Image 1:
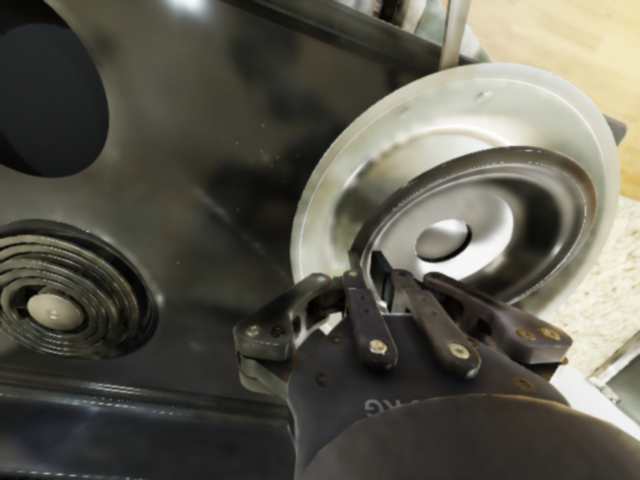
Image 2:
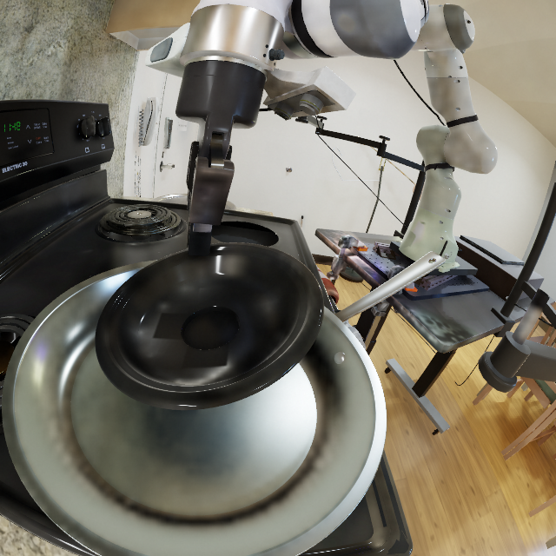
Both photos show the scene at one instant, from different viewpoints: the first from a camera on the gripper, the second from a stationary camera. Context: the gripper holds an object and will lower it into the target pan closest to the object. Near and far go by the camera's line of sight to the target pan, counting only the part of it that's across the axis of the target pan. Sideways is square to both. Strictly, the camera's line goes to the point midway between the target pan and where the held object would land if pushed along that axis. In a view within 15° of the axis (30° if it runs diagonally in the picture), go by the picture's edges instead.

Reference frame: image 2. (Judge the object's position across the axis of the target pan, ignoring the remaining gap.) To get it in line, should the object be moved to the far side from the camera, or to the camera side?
To the camera side, 20.4 mm.
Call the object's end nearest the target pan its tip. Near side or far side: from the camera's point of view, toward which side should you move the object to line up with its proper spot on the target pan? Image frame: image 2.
Near side
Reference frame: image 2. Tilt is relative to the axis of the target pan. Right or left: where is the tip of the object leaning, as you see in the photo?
right
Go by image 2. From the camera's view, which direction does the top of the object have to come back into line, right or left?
Right
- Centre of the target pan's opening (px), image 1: [449, 250]
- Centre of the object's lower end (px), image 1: [440, 239]
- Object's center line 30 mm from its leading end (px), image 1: [457, 260]
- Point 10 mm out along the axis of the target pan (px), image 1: [455, 254]
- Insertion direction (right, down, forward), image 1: [-0.04, -0.37, 0.93]
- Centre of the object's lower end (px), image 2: [211, 330]
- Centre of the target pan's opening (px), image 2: [194, 354]
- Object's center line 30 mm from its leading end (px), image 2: [202, 302]
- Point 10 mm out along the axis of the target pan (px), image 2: [194, 345]
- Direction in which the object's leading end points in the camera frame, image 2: [0.06, 0.83, 0.56]
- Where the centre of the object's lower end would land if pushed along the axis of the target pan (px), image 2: [210, 338]
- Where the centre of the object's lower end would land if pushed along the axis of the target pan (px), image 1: [435, 236]
